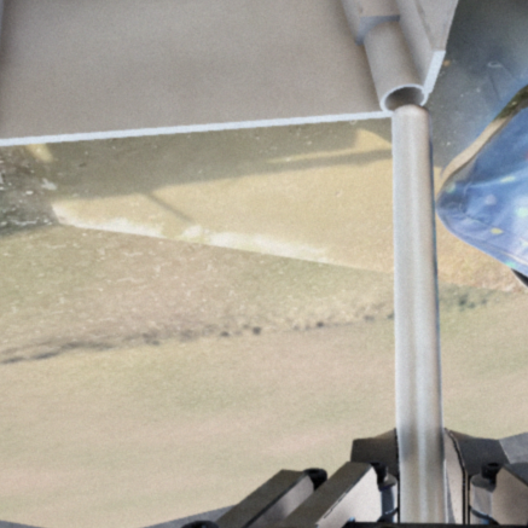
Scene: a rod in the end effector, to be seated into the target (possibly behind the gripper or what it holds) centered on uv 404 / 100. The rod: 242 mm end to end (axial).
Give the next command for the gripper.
Tilt the rod's rear end 11.6° right, pivoting on its leading end. Shift the rod 1 mm left and 2 mm away from the camera. Then slide it straight in.
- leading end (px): [411, 115]
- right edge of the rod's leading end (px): [431, 113]
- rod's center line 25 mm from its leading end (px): [413, 175]
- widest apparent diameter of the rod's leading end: 39 px
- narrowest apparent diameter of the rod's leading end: 23 px
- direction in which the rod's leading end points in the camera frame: [0.00, -0.90, 0.43]
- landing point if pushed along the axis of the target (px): [406, 96]
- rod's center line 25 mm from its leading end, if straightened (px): [427, 173]
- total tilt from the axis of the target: 11.7°
